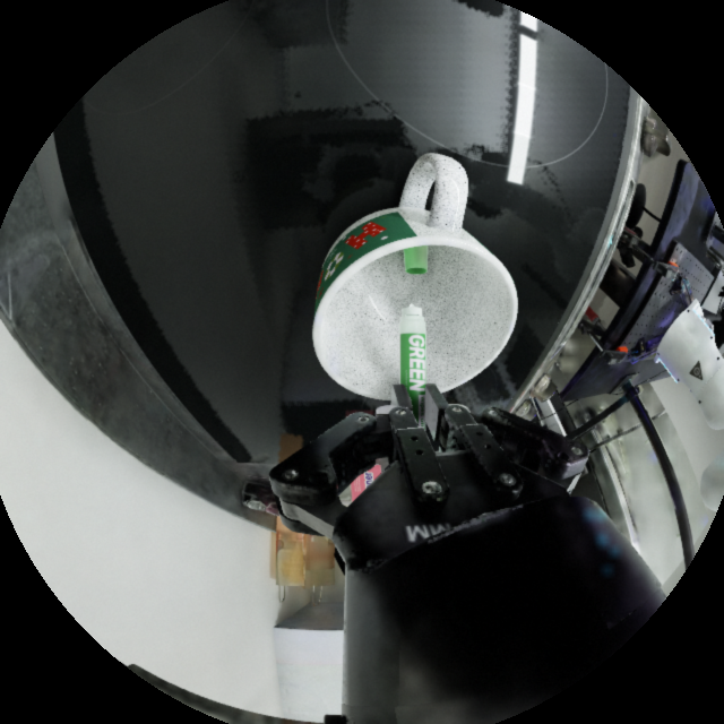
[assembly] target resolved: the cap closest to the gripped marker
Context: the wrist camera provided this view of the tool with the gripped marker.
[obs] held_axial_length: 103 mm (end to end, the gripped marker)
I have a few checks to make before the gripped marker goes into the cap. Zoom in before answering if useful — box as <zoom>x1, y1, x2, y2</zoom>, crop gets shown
<zoom>330, 250, 470, 390</zoom>
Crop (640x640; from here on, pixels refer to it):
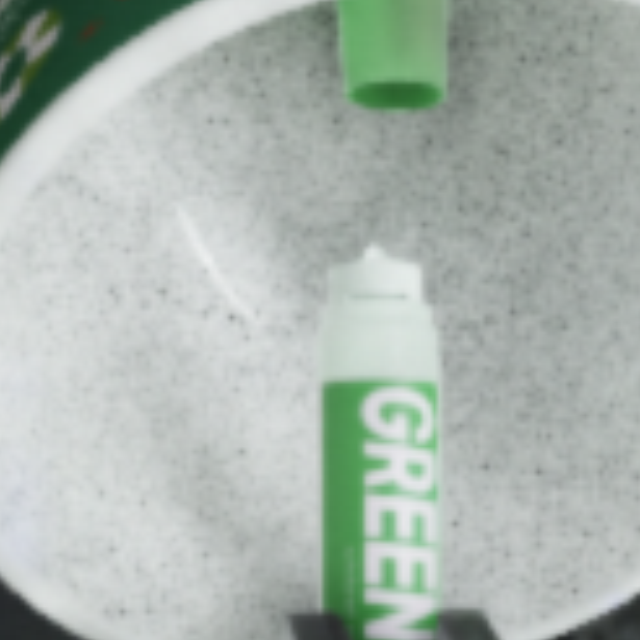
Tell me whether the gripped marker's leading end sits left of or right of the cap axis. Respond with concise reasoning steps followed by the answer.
Leading end at [374, 245], cap at [395, 95]
Gap along the axis ≈ 24.9 mm
Pushed straight in, it lands at [371, 87]
Its miss has a component of 23.9 px left
Scale that way ≈ 6.56 px/mm
Offset = 23.9 / 6.56 = 3.6 mm
=> Left
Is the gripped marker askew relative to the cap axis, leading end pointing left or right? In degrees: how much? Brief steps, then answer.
Leading end at [374, 245]
50 mm back along its center line: [379, 586]
If it were straight, that would be at [371, 585]
The difference has a component of 8.6 px right
At about 6.9 px/mm, that's 8.6 / 6.9 = 1.2 mm
Its tail end leans asin(1.2 / 50) = 1° that way, so its leading end points left
=> Left, 1°
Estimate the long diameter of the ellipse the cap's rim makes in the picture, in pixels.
93 px
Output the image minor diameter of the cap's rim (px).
30 px
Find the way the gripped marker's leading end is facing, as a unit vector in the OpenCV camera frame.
[0.00, -1.00, 0.02]
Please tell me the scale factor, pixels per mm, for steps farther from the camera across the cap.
2.1
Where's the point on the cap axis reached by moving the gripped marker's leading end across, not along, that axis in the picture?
[398, 251]
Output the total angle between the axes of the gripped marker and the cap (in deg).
2°
